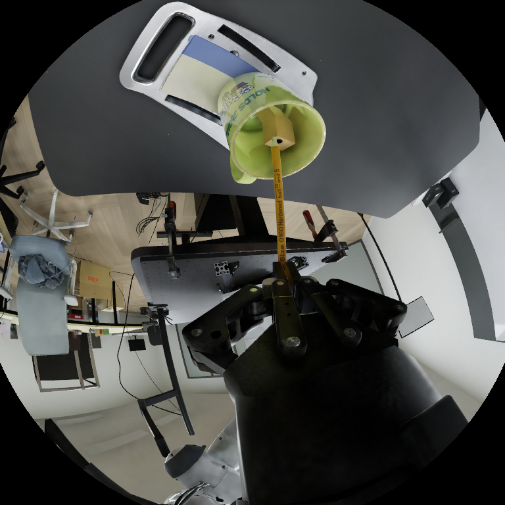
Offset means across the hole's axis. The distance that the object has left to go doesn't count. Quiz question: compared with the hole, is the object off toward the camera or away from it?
Toward it
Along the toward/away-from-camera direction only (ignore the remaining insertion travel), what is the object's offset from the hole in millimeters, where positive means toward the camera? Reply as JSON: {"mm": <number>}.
{"mm": 11.6}
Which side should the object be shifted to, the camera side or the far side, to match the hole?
The far side, 11.6 mm.
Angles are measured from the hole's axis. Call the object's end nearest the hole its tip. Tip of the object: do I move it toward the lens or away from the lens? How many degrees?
Away from the lens, 6°
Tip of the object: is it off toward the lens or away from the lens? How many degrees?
Toward the lens, 6°
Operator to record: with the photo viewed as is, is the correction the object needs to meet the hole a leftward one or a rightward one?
Rightward
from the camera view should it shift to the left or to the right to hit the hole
to the right
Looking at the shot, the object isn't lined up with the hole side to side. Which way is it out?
Left
